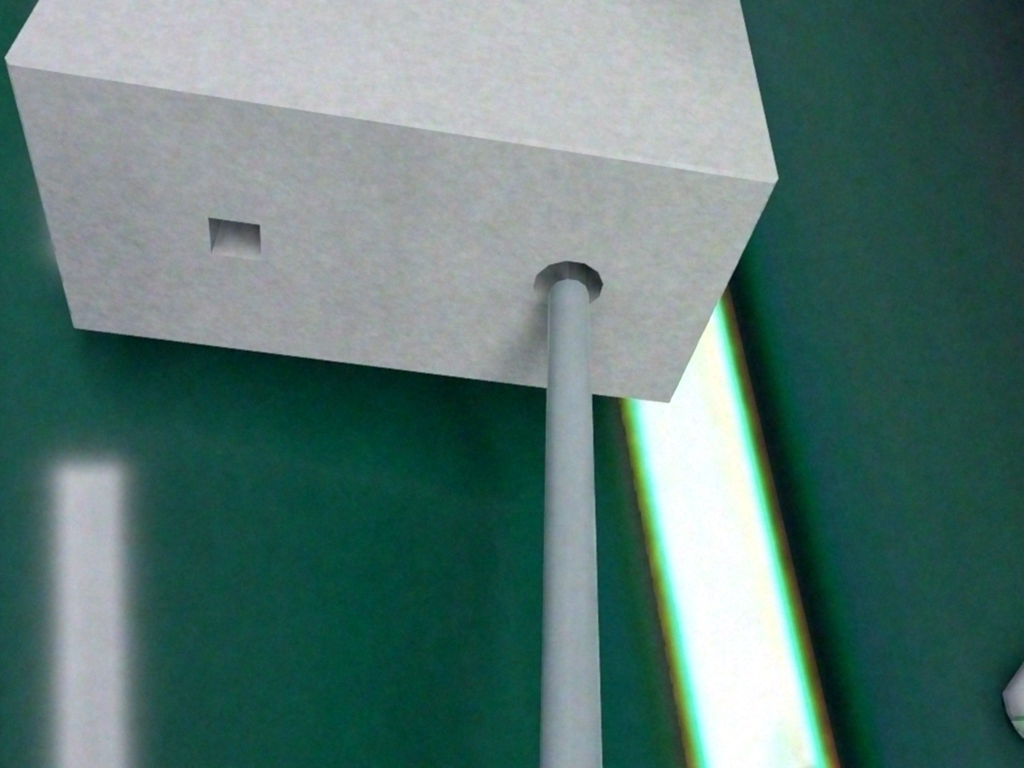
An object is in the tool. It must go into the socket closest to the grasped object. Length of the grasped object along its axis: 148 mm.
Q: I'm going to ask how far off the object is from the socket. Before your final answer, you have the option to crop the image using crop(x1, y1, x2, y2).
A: crop(440, 170, 720, 450)
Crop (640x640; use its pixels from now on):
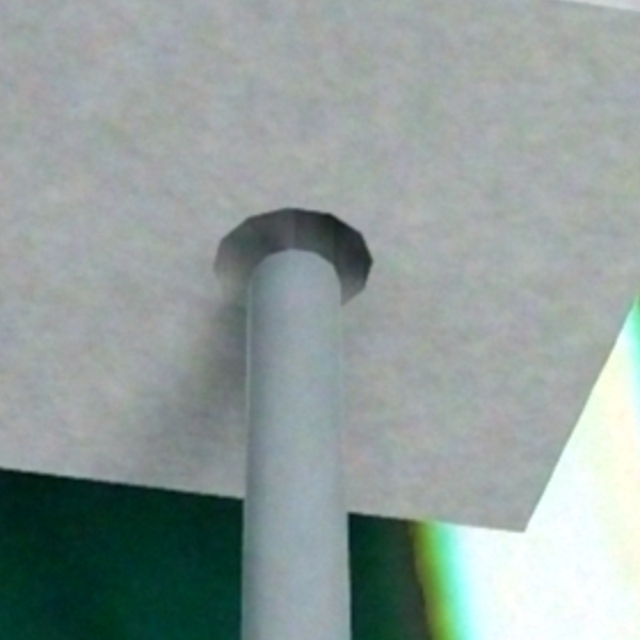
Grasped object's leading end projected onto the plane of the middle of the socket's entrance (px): (293, 265)

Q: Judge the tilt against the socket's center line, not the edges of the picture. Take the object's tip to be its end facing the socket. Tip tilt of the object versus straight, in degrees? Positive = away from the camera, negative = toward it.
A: +7.8°

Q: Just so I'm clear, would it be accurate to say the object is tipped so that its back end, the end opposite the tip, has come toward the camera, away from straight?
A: Yes
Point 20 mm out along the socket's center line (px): (295, 466)
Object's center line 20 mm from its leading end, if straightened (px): (296, 490)
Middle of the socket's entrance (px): (292, 265)
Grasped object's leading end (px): (294, 285)
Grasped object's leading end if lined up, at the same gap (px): (293, 285)
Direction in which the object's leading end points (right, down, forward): [0.04, -0.69, 0.73]
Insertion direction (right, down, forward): [0.03, -0.78, 0.63]
